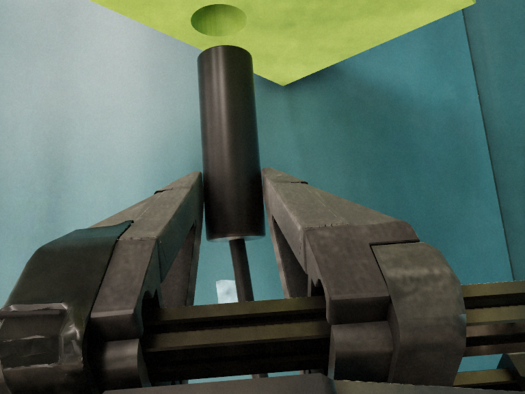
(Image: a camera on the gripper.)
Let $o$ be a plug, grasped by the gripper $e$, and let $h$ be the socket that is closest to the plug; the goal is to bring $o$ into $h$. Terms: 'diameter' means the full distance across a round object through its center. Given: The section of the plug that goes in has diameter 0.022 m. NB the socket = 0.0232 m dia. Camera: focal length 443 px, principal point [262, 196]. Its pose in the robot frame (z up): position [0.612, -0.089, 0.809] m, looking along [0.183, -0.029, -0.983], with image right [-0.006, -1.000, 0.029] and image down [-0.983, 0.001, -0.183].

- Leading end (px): [224, 58]
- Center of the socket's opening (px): [219, 21]
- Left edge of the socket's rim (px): [190, 22]
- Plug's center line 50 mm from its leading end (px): [232, 180]
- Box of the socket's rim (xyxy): [190, 3, 247, 36]
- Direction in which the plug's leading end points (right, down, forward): [-0.08, -0.98, 0.19]
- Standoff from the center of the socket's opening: 18.5 mm
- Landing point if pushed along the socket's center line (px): [221, 16]
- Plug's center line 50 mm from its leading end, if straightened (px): [232, 181]
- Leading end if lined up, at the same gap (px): [221, 62]
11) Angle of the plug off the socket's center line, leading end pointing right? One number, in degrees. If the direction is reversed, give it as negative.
0
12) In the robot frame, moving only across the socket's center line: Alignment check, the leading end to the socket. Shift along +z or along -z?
-z
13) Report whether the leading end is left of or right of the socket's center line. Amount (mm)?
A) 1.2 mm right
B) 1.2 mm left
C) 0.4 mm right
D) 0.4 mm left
A
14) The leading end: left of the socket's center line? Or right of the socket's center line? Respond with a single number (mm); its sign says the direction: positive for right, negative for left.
1.2
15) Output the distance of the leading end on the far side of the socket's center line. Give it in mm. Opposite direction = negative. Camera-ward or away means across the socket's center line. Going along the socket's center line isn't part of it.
-3.3
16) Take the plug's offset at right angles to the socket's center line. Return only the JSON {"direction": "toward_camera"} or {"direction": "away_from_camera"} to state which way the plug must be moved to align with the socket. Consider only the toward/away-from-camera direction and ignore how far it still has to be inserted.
{"direction": "away_from_camera"}
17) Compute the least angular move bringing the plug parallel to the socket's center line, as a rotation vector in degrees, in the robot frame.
[0, 0, 0]
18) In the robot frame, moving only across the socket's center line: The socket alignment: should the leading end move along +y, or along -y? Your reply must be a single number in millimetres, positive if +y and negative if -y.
1.3
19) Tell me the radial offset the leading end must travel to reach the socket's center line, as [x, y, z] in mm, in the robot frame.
[-0.1, 1.3, -3.2]
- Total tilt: 0°
